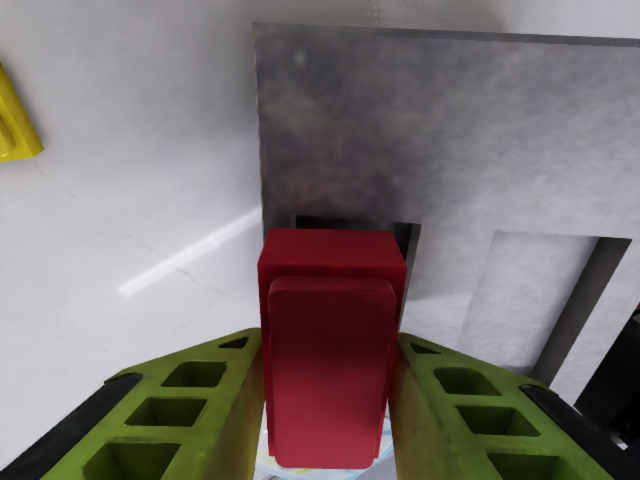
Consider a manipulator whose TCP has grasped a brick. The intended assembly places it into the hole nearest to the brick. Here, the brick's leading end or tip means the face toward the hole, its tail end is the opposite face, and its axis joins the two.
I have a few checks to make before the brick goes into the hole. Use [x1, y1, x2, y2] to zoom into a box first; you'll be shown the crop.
[130, 90, 520, 480]
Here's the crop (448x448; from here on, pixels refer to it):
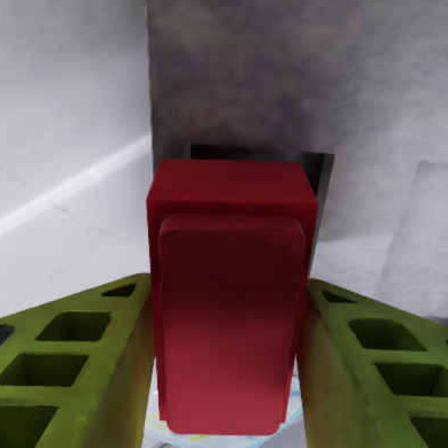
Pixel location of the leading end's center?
(225, 272)
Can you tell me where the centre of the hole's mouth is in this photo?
(248, 256)
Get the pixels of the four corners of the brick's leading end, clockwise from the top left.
(159, 158), (300, 161), (275, 359), (168, 356)
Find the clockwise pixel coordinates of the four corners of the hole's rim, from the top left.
(184, 143), (335, 153), (296, 341), (185, 331)
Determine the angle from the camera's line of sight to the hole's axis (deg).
41°
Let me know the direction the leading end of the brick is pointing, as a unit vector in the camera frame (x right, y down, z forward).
[0.00, -0.43, 0.90]
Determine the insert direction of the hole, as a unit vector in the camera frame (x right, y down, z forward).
[0.08, -0.49, 0.87]
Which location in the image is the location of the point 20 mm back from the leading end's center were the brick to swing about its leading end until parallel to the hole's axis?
(219, 337)
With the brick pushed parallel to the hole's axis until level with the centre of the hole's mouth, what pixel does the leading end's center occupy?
(227, 249)
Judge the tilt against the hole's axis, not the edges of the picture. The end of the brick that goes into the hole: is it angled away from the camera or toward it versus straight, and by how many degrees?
Away from the camera, 4°
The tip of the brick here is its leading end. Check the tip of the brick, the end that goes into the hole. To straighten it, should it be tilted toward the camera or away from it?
Toward the camera
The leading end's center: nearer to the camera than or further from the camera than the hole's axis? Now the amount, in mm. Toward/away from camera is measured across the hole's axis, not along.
Nearer, 2.3 mm
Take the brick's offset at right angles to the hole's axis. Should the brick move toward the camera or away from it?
away
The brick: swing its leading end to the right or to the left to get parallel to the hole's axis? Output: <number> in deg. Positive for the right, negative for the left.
+4
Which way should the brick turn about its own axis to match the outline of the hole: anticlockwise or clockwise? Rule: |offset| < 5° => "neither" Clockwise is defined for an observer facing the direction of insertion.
neither
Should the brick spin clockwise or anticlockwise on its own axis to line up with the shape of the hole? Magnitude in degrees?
Clockwise, 1°
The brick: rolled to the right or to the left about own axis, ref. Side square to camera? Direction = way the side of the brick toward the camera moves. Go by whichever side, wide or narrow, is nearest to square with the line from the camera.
Right
